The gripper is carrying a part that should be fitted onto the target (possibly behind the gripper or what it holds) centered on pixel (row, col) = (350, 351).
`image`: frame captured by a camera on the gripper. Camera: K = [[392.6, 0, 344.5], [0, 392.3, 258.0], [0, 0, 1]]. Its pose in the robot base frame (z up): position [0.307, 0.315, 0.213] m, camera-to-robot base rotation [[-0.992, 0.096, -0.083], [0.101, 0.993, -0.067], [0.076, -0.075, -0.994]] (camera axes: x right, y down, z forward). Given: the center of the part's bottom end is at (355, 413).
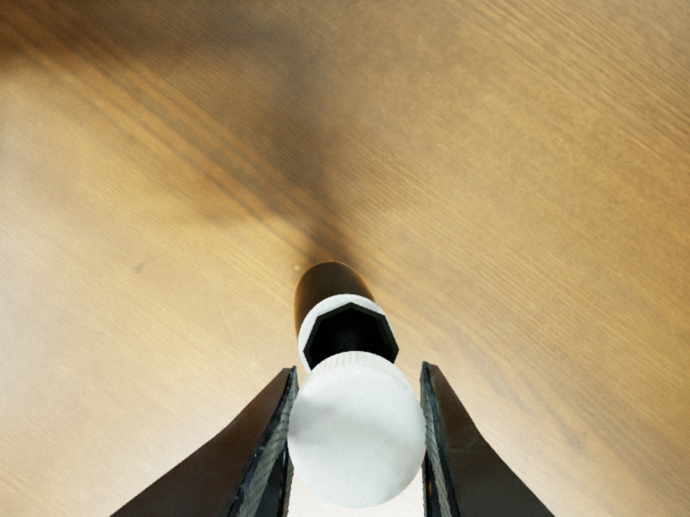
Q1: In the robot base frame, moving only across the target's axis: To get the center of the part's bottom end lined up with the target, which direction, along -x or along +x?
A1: -x
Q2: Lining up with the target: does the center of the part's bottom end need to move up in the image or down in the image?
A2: up
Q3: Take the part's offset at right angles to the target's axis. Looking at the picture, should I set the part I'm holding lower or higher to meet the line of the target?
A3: higher
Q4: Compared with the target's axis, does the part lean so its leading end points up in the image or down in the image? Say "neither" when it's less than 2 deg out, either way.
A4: neither
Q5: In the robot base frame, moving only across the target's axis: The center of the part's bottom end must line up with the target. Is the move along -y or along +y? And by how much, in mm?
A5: 14.9 mm -y
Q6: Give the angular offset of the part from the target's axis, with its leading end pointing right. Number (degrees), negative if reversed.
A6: 5.2
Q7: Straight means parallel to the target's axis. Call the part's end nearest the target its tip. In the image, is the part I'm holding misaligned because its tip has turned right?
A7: Yes
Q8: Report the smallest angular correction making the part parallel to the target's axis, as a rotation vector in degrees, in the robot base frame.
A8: [-1, -5, 0]
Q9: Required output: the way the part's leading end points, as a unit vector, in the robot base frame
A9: [-0.09, 0.02, -1.00]
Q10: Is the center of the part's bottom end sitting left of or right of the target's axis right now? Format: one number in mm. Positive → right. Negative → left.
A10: 0.7
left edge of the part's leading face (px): (294, 412)
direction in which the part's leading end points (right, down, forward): [0.01, 0.09, 1.00]
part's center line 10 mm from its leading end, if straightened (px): (360, 427)
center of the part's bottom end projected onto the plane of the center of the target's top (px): (354, 408)
